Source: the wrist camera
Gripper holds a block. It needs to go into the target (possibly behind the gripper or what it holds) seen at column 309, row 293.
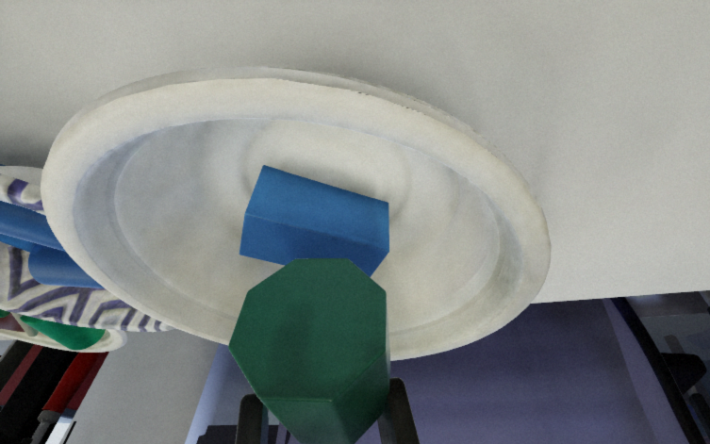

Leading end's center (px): (331, 295)
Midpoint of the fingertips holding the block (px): (324, 398)
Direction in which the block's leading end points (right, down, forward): [0.06, -0.71, 0.70]
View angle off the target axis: 63°
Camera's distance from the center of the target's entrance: 12.0 cm
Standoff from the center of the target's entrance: 3 mm
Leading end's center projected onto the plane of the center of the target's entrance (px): (332, 286)
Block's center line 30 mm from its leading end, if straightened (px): (319, 392)

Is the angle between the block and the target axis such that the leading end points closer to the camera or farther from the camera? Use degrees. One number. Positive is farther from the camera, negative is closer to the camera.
5

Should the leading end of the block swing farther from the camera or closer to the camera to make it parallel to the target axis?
Closer

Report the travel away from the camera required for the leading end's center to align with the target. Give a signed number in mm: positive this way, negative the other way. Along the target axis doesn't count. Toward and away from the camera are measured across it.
7

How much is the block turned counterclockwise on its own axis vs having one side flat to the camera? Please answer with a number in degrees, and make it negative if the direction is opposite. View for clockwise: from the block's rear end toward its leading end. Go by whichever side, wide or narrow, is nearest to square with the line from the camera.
13

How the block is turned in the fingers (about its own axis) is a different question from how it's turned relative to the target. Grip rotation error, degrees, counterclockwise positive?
+12°
